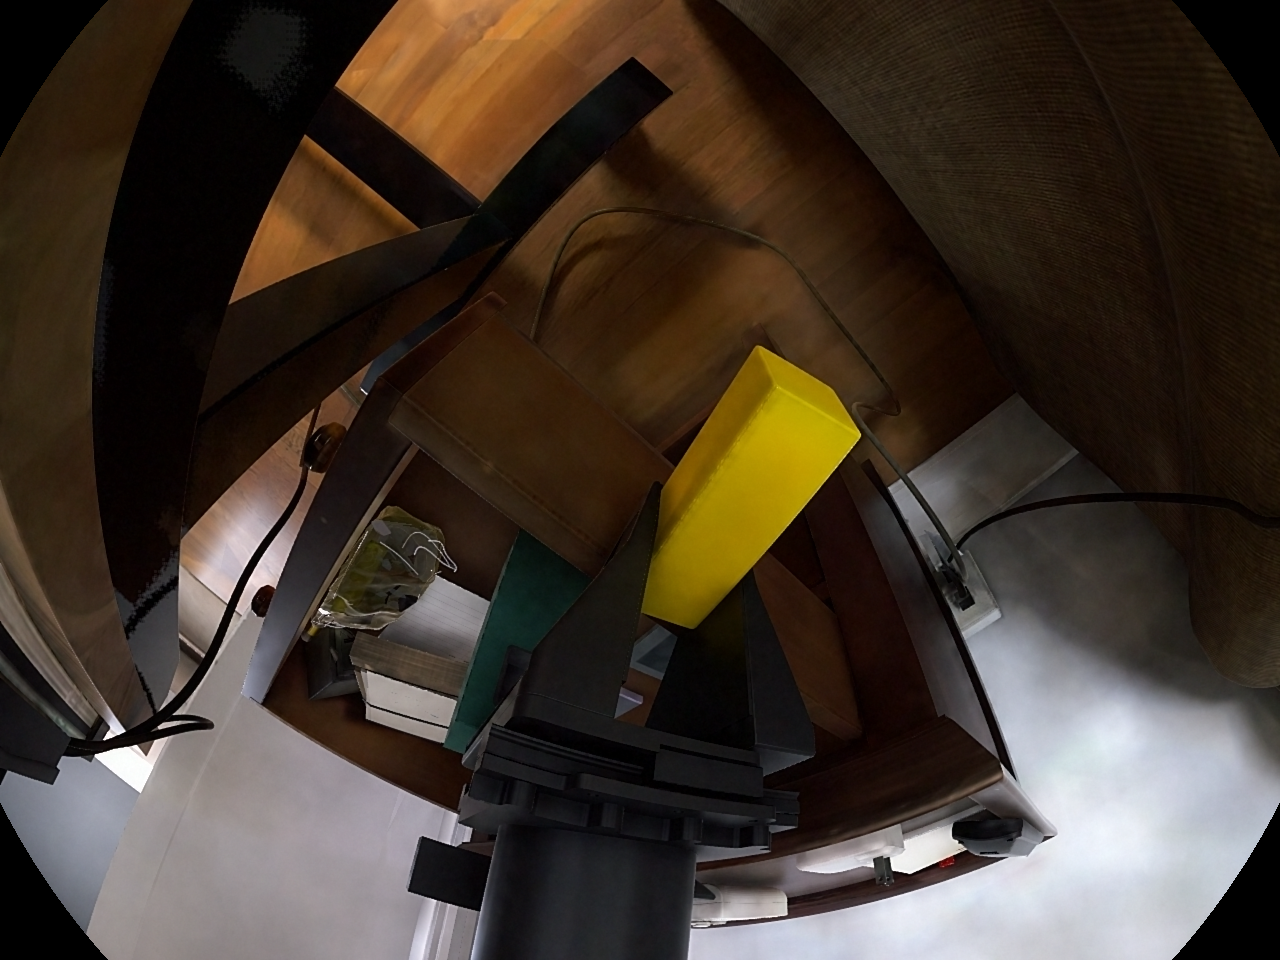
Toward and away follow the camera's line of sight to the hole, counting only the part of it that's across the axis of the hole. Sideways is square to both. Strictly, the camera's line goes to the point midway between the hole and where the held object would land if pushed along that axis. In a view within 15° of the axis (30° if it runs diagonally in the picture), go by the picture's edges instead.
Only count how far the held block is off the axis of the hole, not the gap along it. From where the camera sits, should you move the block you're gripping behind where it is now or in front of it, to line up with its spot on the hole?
In front

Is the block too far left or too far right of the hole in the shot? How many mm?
Right, 13 mm
